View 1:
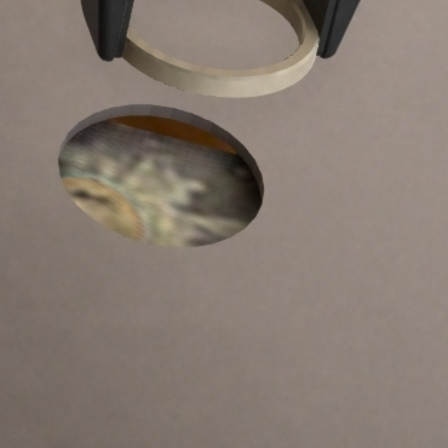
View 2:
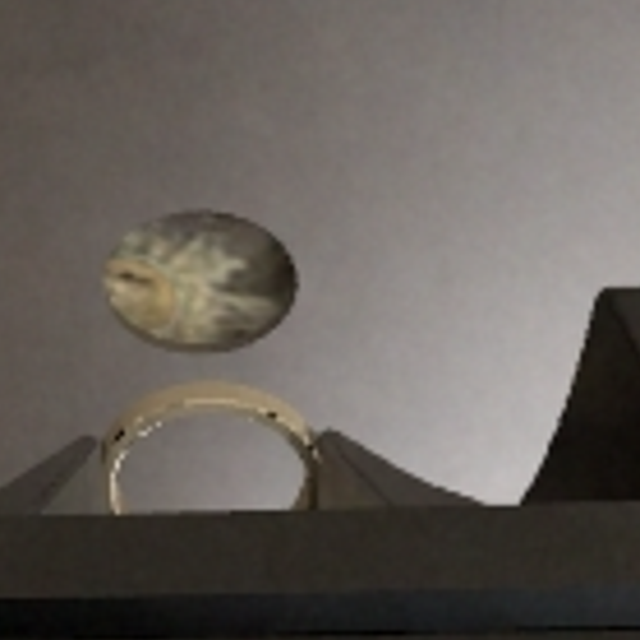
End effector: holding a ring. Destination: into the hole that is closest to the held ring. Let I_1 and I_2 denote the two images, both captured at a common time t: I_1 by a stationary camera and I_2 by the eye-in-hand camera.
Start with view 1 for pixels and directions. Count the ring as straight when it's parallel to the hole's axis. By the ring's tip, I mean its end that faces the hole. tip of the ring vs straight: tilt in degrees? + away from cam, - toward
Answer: -5.9°
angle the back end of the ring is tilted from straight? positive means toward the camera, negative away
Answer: -5.9°
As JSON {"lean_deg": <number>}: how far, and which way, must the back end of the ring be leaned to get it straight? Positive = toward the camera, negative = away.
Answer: {"lean_deg": 5.9}
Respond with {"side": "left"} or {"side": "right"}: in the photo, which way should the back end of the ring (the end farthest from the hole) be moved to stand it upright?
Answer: {"side": "right"}
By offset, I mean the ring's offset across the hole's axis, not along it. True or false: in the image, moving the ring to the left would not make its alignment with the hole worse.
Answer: True
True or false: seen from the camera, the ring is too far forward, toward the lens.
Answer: True
